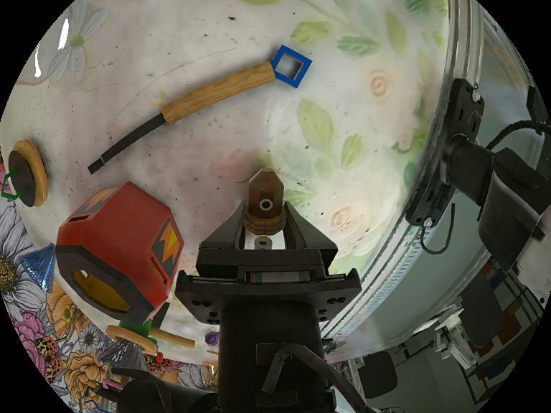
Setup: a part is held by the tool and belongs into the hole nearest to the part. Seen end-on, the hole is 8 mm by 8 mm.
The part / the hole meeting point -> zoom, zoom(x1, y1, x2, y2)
zoom(220, 180, 320, 280)
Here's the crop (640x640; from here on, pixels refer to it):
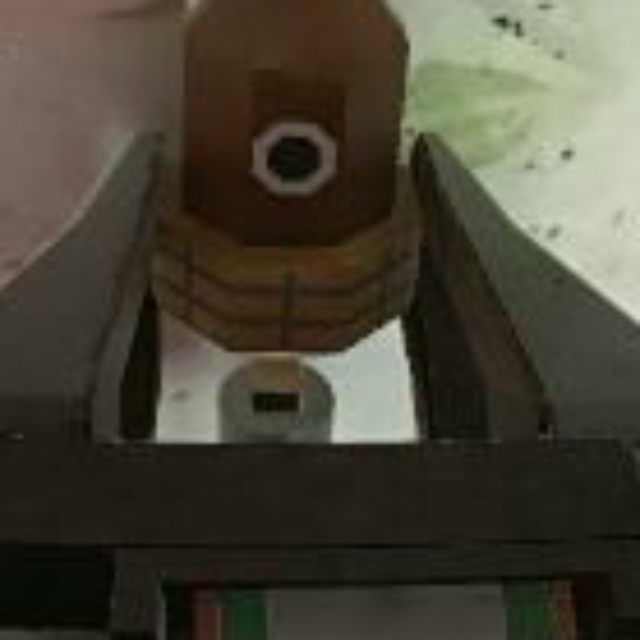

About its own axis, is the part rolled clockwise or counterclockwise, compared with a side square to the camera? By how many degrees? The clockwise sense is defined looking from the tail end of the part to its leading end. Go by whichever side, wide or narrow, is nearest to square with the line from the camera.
Hard to tell from this view: somewhere between 16° clockwise and 21° counterclockwise. A closer look or another angle would help.

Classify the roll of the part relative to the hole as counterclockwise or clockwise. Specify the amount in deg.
Unclear from this view: somewhere between 16° clockwise and 21° counterclockwise. I'd look again from closer, or from another side.

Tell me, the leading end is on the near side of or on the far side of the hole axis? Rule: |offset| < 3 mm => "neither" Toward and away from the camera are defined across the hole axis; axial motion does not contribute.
Near side

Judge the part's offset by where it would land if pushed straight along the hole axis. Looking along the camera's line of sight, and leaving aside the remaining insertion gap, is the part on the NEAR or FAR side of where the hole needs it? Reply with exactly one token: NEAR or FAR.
NEAR

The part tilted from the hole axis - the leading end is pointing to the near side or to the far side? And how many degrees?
2° to the near side

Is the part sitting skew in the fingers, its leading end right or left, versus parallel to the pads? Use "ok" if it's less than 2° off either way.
ok

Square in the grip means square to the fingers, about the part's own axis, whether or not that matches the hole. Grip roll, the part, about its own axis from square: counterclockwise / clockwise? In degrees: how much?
Unclear from this view: somewhere between 22° clockwise and 15° counterclockwise. A closer look or another angle would help.
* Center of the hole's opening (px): (276, 396)
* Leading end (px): (276, 377)
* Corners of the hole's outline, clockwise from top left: (250, 379), (300, 379), (303, 413), (252, 413)
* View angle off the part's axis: 51°
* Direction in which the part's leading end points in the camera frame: [-0.07, 0.87, 0.49]
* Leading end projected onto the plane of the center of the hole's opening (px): (274, 419)
